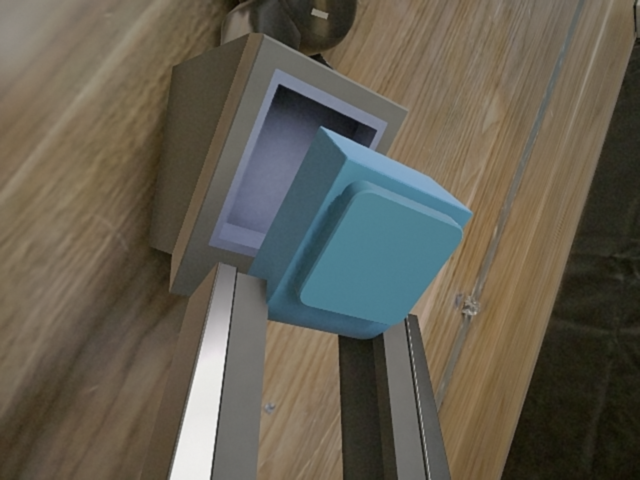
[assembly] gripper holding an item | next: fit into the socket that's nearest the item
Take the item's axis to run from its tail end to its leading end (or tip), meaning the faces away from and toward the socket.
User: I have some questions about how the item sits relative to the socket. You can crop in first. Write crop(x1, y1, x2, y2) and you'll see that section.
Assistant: crop(140, 30, 530, 420)
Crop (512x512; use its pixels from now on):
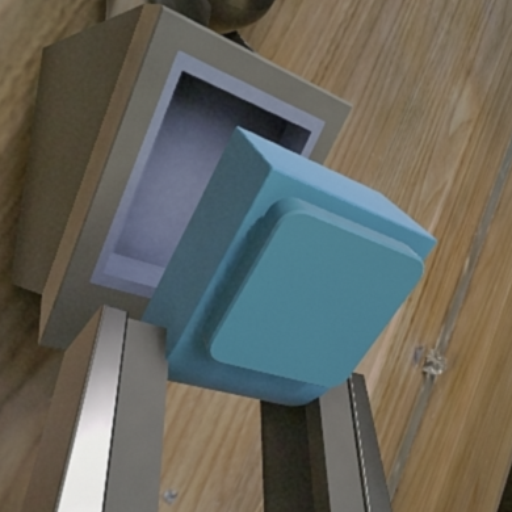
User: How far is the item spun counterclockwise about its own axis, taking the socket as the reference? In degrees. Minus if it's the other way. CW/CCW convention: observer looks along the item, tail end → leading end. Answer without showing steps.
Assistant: -1
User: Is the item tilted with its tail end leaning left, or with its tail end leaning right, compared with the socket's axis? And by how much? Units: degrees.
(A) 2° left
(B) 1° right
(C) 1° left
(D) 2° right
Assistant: A
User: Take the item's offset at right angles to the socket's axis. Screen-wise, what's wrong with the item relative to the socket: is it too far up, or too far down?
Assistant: It's too far down on the screen.
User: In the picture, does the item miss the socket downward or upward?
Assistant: It misses downward in the picture.
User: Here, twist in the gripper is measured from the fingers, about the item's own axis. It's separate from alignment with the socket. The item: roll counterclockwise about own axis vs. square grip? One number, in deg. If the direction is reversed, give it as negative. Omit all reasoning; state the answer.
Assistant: 1
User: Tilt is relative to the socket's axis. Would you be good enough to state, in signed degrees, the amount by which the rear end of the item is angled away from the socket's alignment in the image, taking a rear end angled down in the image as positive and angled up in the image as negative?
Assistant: +4°
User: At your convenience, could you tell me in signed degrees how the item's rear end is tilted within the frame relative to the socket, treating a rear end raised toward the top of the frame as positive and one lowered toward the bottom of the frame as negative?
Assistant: -4°
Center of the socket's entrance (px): (206, 202)
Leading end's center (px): (250, 272)
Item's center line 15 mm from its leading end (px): (274, 318)
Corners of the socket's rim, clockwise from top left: (182, 70), (312, 131), (226, 306), (102, 273)
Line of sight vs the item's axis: 36°
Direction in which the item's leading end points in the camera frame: [-0.24, -0.52, 0.82]
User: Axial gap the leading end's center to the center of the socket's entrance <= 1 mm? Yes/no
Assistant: No
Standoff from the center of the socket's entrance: 31 mm
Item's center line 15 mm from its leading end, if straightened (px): (278, 312)
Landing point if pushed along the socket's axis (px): (211, 214)
